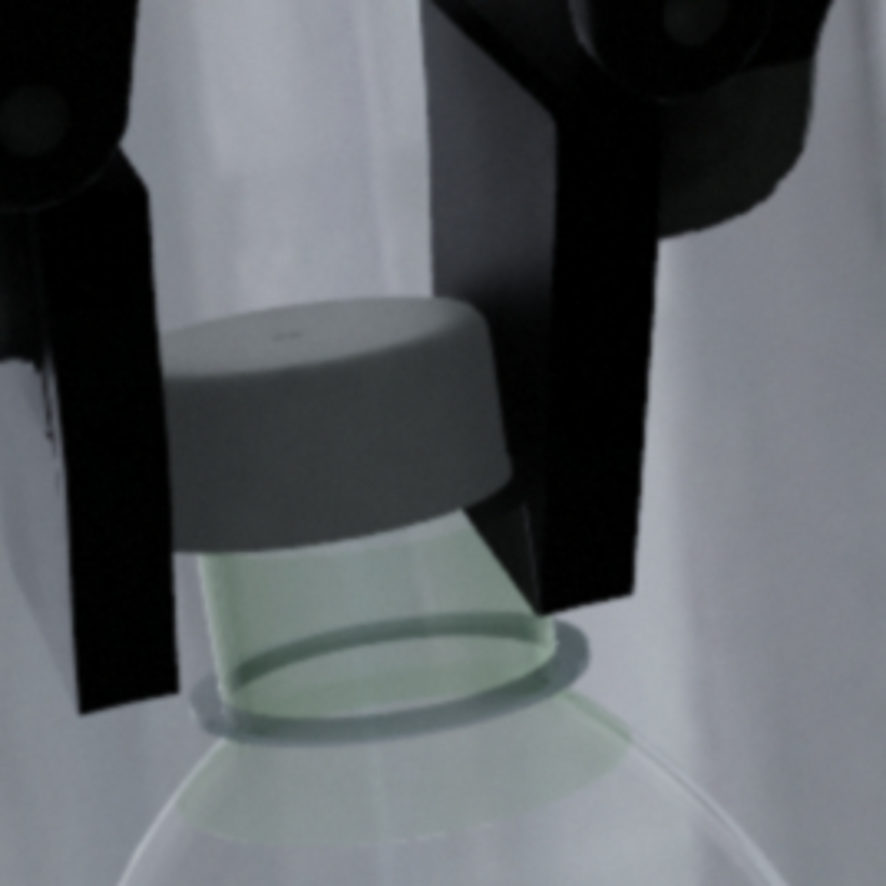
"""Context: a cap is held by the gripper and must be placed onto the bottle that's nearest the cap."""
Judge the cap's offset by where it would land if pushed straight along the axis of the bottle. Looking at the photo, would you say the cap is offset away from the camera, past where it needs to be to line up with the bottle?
No
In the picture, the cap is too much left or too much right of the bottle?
Too much left
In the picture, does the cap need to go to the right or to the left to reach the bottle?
It needs to go to the right.
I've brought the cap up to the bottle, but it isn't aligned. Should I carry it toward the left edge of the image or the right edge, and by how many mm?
The right edge, 3 mm
